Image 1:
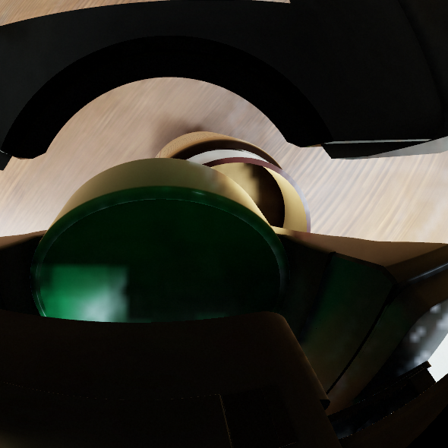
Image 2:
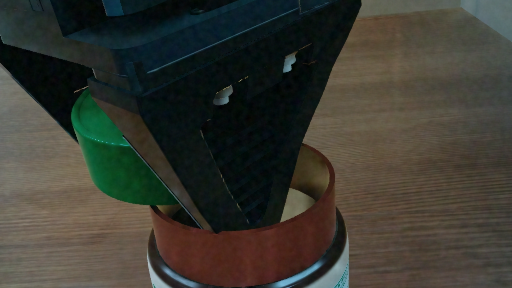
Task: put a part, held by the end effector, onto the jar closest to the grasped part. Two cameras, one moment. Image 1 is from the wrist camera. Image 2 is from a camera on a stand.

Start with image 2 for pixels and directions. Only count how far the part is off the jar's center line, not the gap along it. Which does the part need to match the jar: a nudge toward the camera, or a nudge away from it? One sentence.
It needs a nudge toward the camera.

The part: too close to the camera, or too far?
Too far

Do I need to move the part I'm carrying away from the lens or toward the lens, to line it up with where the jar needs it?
I need to move it toward the lens.

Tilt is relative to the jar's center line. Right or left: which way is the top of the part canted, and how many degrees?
Left, 4 degrees

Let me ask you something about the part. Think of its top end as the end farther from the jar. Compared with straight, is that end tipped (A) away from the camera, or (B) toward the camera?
B

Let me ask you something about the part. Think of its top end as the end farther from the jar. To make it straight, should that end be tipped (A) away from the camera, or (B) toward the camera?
A

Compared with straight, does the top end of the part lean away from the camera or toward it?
toward

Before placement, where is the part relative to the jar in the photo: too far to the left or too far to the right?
It's too far to the left.

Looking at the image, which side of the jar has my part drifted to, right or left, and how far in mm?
Left, 15.2 mm
